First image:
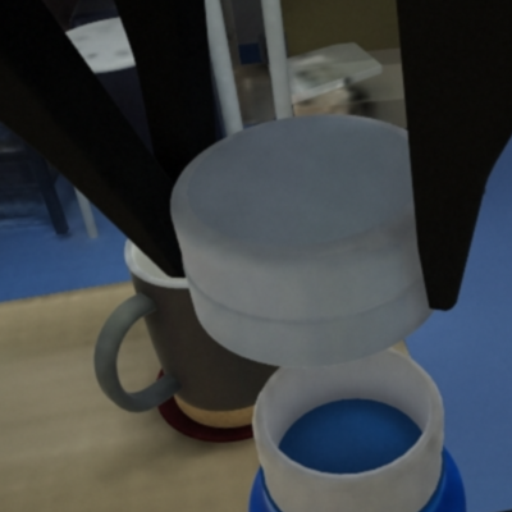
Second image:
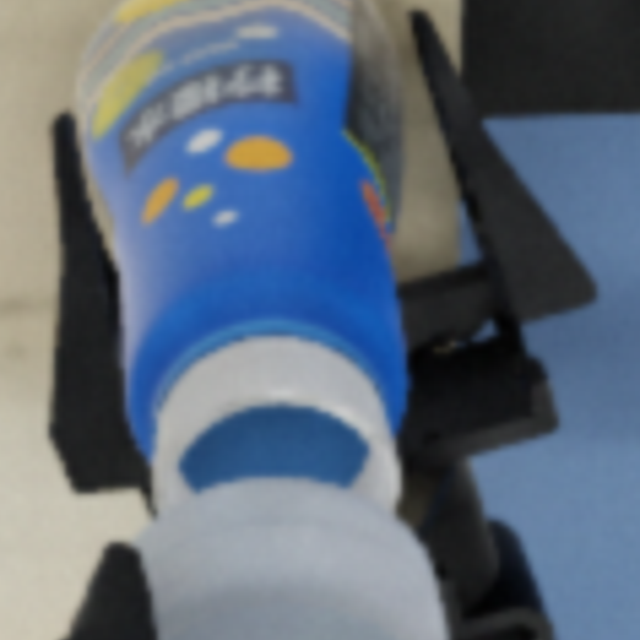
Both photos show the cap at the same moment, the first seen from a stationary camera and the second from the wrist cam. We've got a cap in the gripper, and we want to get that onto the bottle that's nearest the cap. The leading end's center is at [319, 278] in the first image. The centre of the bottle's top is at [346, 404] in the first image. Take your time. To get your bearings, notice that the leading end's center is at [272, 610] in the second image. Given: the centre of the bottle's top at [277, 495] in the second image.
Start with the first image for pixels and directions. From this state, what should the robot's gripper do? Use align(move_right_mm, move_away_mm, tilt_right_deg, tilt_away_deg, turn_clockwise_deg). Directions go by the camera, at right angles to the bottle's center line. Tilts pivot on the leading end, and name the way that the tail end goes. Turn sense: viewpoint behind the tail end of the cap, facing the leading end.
align(2.4, -2.1, 1, 1, 0)
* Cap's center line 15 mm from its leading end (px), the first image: [309, 202]
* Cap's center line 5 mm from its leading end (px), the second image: [274, 636]
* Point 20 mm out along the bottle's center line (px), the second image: [287, 581]
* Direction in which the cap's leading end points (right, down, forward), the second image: [-0.11, -0.50, 0.86]
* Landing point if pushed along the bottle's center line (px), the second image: [261, 483]
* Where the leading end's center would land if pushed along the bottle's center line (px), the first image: [332, 397]
